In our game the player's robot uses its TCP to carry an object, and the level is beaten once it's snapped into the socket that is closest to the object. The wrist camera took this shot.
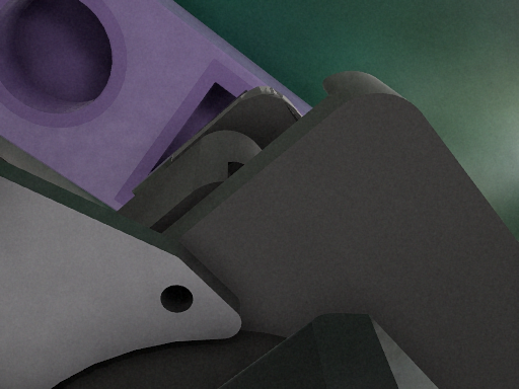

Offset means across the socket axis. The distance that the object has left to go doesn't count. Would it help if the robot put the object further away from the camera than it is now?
Yes
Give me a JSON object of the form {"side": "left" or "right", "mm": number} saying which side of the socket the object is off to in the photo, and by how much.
{"side": "right", "mm": 3.7}
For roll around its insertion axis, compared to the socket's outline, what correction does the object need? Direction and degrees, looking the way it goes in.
Counterclockwise 12°
